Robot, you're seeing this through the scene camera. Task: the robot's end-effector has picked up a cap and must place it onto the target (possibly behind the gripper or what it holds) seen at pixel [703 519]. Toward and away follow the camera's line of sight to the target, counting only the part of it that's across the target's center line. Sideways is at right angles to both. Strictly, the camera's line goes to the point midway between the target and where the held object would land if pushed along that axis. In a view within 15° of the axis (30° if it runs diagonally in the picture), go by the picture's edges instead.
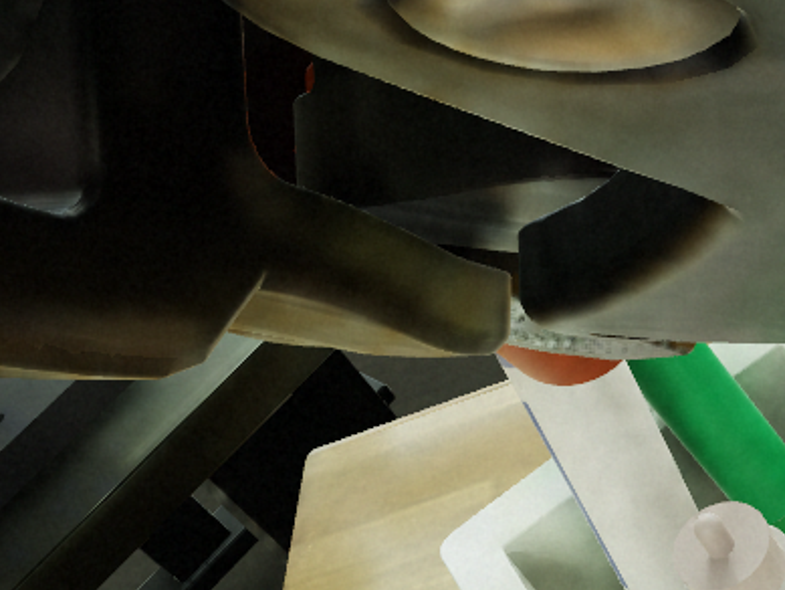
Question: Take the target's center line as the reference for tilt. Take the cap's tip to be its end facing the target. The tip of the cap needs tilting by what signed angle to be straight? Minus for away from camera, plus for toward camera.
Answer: +24°
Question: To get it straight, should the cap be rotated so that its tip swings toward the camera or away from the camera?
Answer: Toward the camera
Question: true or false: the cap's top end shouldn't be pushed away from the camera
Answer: false
